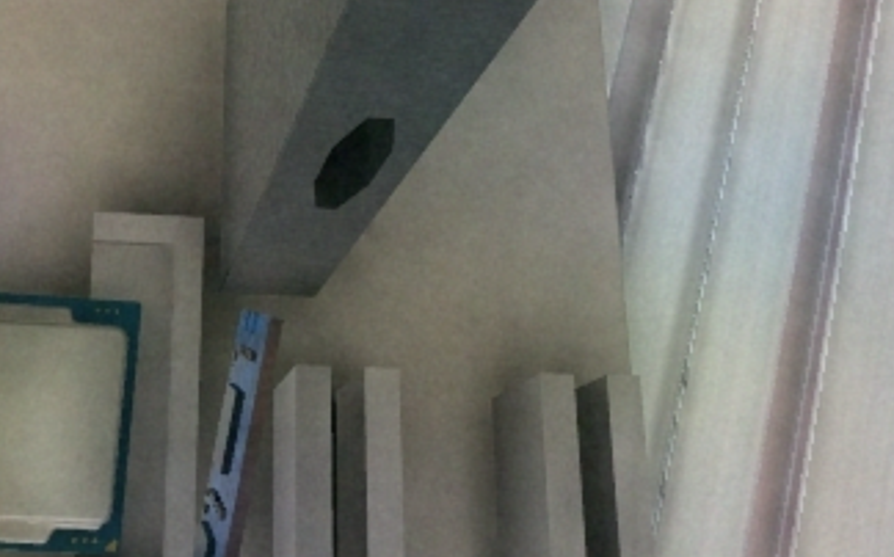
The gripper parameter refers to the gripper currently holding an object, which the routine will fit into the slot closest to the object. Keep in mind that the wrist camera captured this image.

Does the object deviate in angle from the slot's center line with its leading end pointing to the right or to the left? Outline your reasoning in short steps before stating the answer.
Leading end at (260, 314)
20 mm back along its center line: (224, 503)
If it were straight, that would be at (257, 508)
The difference has a component of 35.4 px to the left
At about 9.69 px/mm, that's 35.4 / 9.69 = 3.7 mm
Its tail end leans asin(3.7 / 20) = 11° that way, so its leading end points to the right
=> Right

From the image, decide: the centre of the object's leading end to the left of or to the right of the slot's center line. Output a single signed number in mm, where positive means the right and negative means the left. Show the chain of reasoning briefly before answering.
Leading end at (260, 314), slot at (351, 167)
Gap along the axis ≈ 19.5 mm
Pushed straight in, it lands at (262, 142)
Its miss has a component of 88.5 px to the left
Scale that way ≈ 8.72 px/mm
Offset = 88.5 / 8.72 = 10.1 mm
=> -10.1

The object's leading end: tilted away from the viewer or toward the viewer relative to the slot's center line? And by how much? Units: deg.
12° toward

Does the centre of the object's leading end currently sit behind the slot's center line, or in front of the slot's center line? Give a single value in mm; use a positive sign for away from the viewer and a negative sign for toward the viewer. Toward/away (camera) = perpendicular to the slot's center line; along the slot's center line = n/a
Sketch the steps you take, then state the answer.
Leading end at (260, 314), slot at (351, 167)
Gap along the axis ≈ 19.5 mm
Pushed straight in, it lands at (262, 142)
Its miss has a component of 25.3 px toward the viewer
Scale that way ≈ 2.84 px/mm
Offset = 25.3 / 2.84 = 8.9 mm
=> -8.9
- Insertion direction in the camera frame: [0.01, -0.94, 0.35]
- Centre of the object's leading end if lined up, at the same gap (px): (352, 331)
